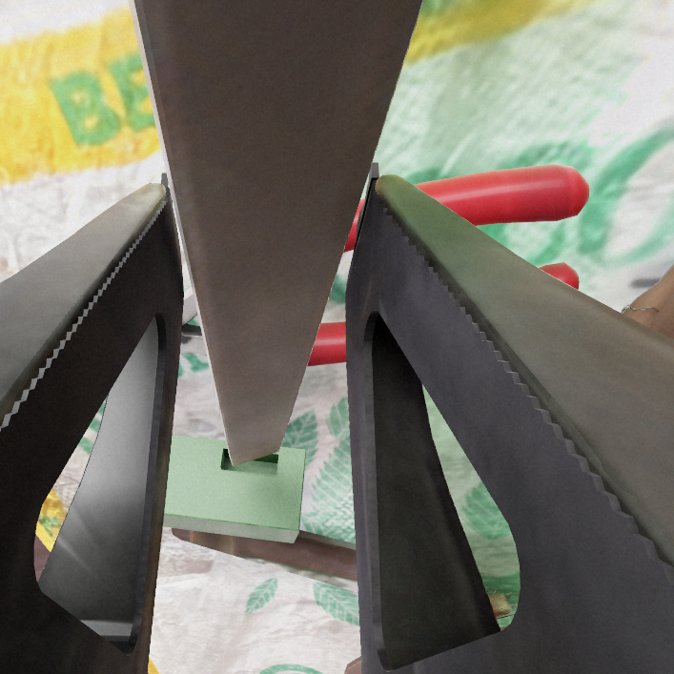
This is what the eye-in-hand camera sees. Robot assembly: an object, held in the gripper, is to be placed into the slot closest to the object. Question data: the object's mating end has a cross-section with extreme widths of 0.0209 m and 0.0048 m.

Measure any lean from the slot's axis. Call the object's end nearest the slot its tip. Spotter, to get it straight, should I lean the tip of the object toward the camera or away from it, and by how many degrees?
Toward the camera, 7°

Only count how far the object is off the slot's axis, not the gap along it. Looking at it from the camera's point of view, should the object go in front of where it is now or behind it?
behind

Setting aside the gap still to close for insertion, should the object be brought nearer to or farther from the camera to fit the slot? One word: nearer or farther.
farther

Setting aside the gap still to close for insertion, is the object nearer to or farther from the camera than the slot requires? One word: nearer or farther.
nearer

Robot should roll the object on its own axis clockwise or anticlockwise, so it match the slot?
clockwise

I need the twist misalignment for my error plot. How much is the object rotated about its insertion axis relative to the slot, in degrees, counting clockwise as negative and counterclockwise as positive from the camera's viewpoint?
25°

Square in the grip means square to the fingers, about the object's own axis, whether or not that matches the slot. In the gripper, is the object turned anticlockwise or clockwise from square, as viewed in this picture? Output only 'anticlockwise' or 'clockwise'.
anticlockwise

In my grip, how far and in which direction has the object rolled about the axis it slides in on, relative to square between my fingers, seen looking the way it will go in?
19° counterclockwise

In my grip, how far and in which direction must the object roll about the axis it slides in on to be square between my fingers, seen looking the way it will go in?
19° clockwise

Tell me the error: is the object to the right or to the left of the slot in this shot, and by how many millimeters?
To the right, 2 millimeters

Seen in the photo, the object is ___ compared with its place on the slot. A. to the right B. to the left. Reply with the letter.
A
